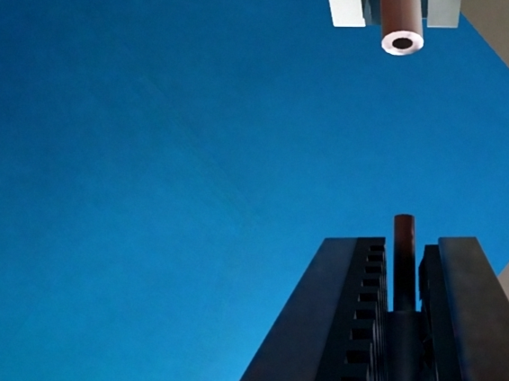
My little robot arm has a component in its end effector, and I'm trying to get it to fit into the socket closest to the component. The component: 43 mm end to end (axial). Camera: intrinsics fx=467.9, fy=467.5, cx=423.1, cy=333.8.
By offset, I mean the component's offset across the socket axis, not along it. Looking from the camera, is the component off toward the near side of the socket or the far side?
Near side
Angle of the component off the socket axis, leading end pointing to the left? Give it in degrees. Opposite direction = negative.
0
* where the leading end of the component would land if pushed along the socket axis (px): (402, 32)
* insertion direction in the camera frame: [-0.01, -1.00, -0.01]
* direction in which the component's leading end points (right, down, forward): [-0.01, -1.00, 0.06]
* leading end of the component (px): (404, 215)
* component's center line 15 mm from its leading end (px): (404, 314)
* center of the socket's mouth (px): (402, 42)
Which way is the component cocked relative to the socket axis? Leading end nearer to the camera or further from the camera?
further
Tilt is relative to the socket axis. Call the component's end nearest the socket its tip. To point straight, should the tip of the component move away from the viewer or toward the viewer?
toward
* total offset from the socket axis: 2.6 mm
